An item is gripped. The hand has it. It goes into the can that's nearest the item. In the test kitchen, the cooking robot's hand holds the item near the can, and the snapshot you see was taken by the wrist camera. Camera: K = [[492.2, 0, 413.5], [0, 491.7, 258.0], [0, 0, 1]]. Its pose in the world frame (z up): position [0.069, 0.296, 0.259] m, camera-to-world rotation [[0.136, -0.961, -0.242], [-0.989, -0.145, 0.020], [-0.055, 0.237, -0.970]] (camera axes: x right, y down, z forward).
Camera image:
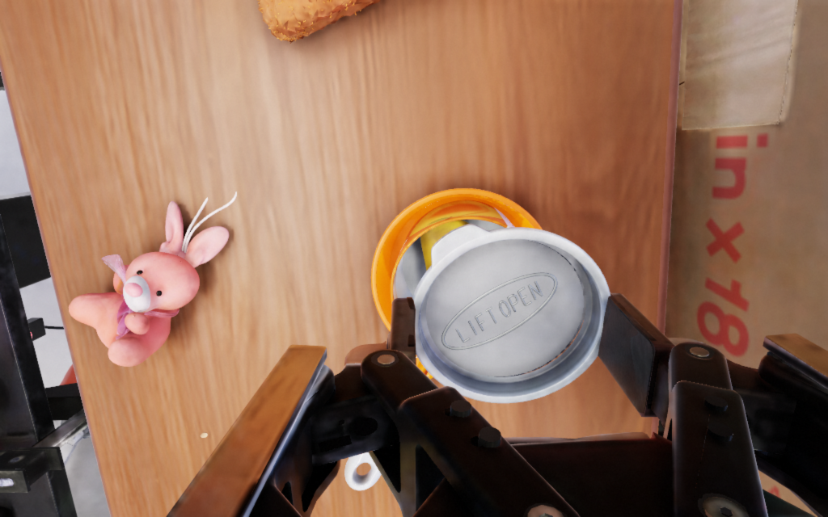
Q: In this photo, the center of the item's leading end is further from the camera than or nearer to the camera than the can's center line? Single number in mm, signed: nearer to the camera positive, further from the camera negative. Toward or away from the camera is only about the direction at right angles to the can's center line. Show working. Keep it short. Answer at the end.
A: Leading end at [504, 310], can at [467, 291]
Gap along the axis ≈ 34.8 mm
Pushed straight in, it lands at [494, 281]
Its miss has a component of 3.1 px nearer to the camera
Scale that way ≈ 2.3 px/mm
Offset = 3.1 / 2.3 = 1.3 mm
Answer: 1.3
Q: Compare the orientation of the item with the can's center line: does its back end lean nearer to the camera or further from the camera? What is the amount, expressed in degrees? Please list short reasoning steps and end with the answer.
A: Leading end at [504, 310]
10 mm back along its center line: [510, 325]
If it were straight, that would be at [508, 320]
The difference has a component of 5.3 px further from the camera
At about 2.88 px/mm, that's 5.3 / 2.88 = 1.8 mm
Its back end leans asin(1.8 / 10) = 10° that way, so its leading end points nearer to the camera
Answer: Further, 10 degrees
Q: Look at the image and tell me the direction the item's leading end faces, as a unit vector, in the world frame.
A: [0.16, 0.09, -0.98]
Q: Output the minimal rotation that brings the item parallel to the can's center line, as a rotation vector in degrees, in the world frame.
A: [-5, 9, 0]
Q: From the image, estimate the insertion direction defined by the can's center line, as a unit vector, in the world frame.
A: [0.00, 0.00, -1.00]
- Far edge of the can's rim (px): [484, 358]
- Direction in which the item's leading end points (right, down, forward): [-0.01, -0.40, 0.92]
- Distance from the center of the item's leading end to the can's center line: 12.0 mm
